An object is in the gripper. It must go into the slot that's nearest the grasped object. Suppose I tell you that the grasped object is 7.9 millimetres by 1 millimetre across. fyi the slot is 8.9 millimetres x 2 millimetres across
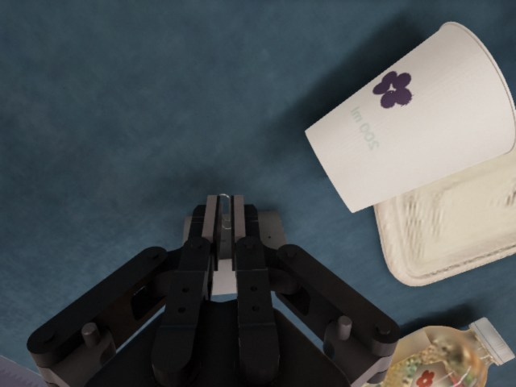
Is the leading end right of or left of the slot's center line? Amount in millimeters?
right, 5 mm
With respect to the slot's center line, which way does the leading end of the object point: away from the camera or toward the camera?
away
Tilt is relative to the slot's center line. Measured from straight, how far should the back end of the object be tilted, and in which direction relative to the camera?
11°, away from the camera
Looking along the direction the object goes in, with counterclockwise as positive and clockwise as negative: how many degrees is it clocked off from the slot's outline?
-20°
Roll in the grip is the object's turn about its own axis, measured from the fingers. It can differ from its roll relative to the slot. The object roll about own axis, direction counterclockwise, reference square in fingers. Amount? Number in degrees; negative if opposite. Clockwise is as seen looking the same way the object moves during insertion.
-16
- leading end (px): (226, 228)
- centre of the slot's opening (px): (218, 241)
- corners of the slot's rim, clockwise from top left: (211, 240), (226, 239), (226, 241), (211, 242)
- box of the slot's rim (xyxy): [211, 239, 226, 242]
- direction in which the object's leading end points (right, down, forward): [-0.03, 0.71, 0.71]
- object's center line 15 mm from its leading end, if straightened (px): (225, 208)
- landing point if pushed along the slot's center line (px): (227, 241)
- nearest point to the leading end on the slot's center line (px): (218, 228)
